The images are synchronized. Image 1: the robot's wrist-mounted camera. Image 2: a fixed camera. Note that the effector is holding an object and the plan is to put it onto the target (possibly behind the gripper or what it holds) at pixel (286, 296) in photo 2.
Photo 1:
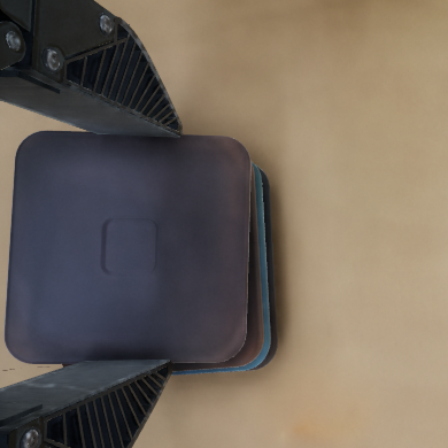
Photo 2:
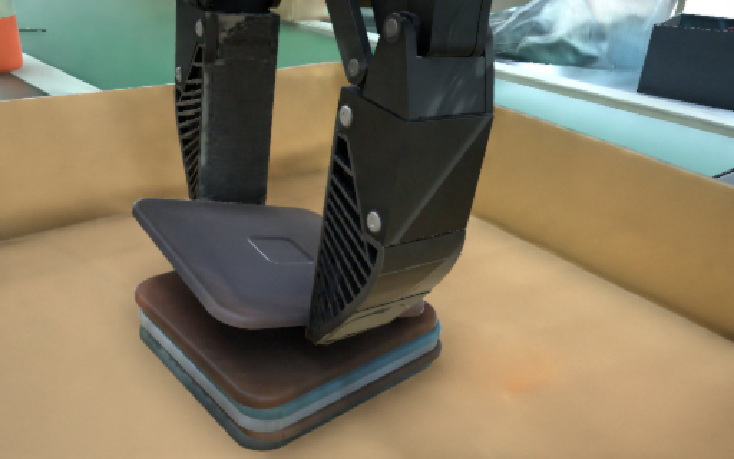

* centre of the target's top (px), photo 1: (153, 262)
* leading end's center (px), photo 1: (133, 246)
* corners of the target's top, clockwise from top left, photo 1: (56, 170), (250, 145), (262, 365), (55, 380)
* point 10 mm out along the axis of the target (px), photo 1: (136, 261)
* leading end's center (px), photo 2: (278, 258)
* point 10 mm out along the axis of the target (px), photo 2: (287, 269)
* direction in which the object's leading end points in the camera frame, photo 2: [-0.31, 0.90, 0.31]
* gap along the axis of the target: 12 mm
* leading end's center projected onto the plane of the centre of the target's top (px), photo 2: (277, 290)
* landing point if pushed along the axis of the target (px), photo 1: (152, 248)
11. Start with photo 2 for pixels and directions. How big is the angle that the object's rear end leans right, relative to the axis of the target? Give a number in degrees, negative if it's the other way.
14
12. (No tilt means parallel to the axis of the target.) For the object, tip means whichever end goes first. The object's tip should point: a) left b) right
b
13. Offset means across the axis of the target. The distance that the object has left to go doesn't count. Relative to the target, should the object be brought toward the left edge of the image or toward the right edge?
It should be brought toward the right edge.
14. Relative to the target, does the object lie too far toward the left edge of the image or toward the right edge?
It lies too far toward the left edge.
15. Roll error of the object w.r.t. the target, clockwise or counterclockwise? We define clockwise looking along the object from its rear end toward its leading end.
clockwise
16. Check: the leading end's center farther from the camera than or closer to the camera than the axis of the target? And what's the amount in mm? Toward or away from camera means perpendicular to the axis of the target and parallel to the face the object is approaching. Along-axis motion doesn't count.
4 mm farther
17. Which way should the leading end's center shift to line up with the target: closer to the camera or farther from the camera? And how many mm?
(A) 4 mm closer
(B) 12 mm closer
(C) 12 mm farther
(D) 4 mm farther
A
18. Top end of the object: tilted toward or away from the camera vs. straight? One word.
away
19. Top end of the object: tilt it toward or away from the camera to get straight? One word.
toward
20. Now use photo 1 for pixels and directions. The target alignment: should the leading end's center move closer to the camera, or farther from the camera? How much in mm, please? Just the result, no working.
1 mm closer
